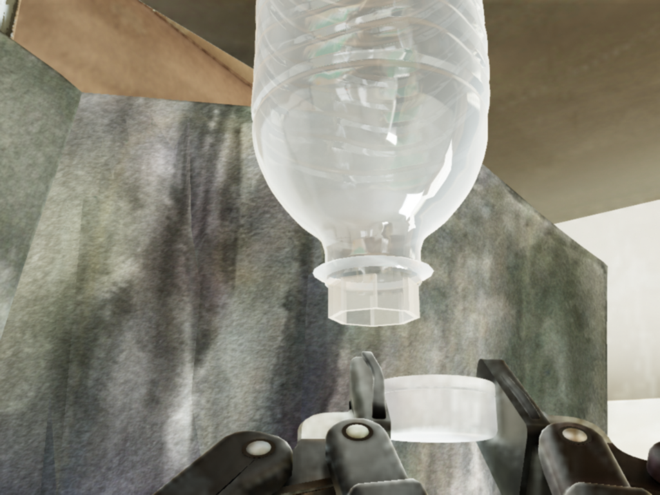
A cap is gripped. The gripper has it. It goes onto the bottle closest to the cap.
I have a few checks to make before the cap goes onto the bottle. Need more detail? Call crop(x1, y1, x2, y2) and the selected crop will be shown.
crop(260, 115, 640, 495)
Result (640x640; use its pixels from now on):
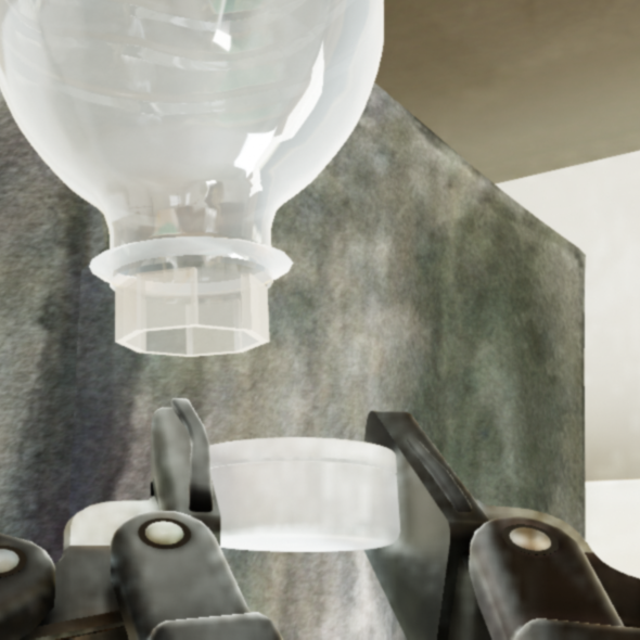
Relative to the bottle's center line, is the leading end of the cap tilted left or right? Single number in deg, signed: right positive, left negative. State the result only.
1
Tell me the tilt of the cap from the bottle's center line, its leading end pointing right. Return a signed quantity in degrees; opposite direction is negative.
1
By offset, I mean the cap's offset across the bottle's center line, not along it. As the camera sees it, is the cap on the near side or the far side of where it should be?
the near side
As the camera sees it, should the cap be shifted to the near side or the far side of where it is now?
the far side
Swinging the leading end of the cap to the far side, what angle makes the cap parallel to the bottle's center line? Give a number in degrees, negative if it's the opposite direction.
-3
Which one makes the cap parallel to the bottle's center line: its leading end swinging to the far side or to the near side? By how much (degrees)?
3° to the near side
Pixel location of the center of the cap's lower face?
(292, 455)
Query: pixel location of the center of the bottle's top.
(192, 342)
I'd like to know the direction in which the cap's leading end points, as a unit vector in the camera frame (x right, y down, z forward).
[0.02, -0.93, 0.37]
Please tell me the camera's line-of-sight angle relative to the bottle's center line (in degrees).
78
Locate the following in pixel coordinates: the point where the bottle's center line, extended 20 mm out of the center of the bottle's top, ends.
(195, 476)
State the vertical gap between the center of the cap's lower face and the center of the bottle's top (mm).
17.4
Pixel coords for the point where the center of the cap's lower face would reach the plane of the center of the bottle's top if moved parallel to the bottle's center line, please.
(287, 335)
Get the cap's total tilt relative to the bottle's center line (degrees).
3
